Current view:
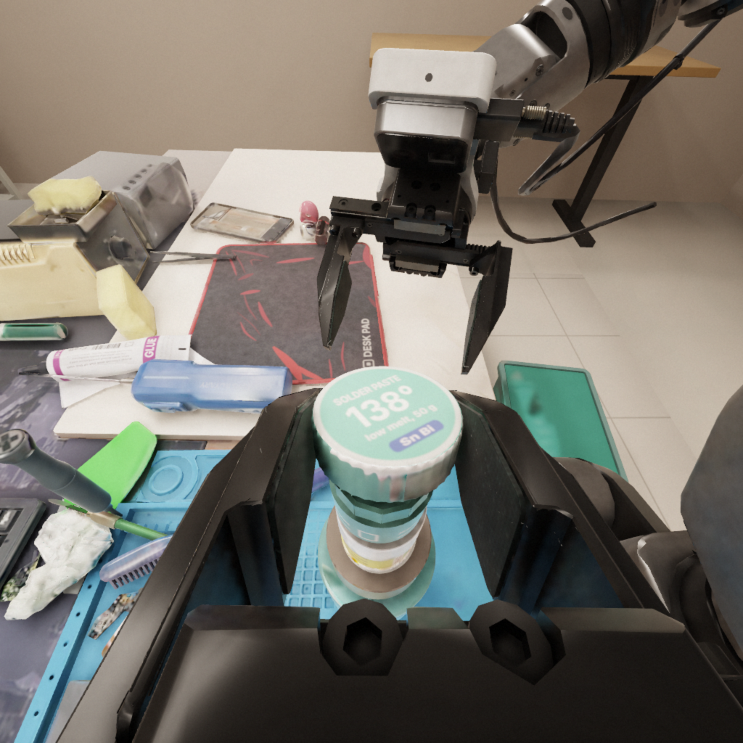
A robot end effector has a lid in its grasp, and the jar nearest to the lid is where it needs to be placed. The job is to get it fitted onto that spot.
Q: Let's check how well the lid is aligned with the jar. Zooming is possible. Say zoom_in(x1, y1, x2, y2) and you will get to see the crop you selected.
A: zoom_in(290, 300, 530, 540)
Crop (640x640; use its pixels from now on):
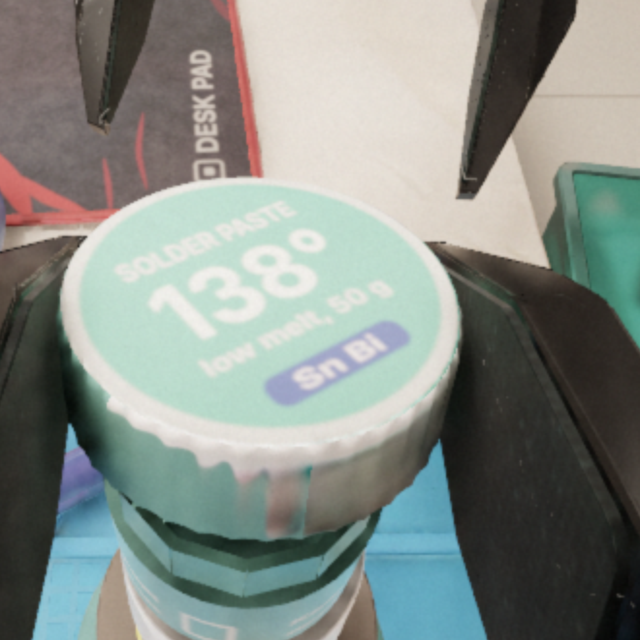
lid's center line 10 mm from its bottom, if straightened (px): (258, 326)
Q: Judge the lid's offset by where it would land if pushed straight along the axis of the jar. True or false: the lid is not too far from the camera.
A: True
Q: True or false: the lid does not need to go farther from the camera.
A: False
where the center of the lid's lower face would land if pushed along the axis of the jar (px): (246, 441)
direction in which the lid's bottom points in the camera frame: [-0.03, 0.81, 0.58]
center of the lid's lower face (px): (253, 377)
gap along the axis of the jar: 15.3 mm
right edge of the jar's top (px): (389, 444)
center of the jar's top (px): (248, 427)
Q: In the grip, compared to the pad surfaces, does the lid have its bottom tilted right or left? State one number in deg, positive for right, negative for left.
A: -1
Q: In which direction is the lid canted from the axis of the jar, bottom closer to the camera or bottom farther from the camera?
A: closer
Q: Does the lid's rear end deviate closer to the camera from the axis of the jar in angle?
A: no
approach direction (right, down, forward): [-0.02, 0.63, 0.77]
